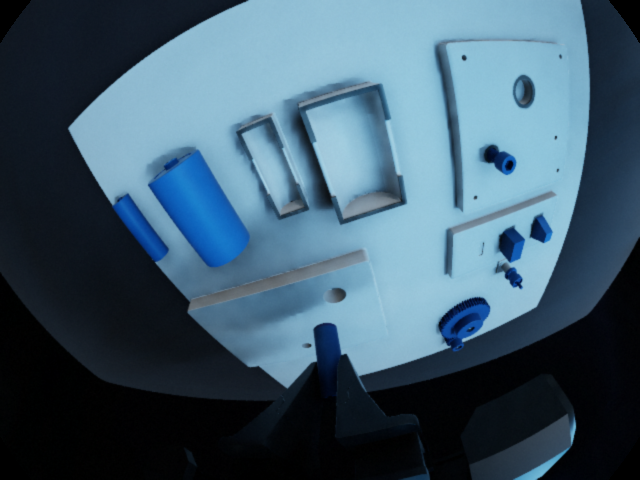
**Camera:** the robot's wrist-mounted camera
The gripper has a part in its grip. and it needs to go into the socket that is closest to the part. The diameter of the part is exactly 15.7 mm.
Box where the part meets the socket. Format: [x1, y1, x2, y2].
[220, 230, 410, 420]
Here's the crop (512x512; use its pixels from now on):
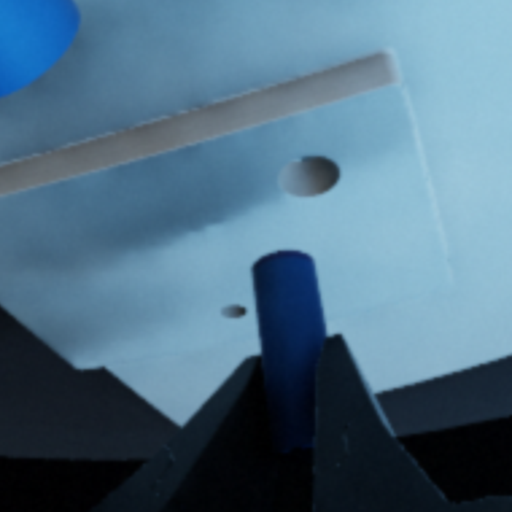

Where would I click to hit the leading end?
[282, 265]

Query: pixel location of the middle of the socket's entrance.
[309, 177]

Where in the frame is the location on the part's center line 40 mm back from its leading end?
[305, 417]

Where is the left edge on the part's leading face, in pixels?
[251, 270]

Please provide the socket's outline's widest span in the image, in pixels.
62 px

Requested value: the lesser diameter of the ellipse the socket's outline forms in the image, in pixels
40 px

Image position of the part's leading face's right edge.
[314, 260]

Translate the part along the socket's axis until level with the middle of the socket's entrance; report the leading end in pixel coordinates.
[273, 185]

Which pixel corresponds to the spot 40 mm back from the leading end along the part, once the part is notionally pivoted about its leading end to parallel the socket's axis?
[300, 413]

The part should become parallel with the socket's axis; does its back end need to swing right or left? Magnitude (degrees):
Left, 1°

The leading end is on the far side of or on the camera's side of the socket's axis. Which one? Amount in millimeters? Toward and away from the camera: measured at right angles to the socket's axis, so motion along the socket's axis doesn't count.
Far side, 1.3 mm

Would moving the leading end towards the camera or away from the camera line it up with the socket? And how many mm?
Towards, 1.3 mm

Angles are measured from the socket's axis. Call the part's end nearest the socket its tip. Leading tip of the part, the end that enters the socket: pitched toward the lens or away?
Toward the lens

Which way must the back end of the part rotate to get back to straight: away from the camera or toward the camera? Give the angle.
Toward the camera, 4°
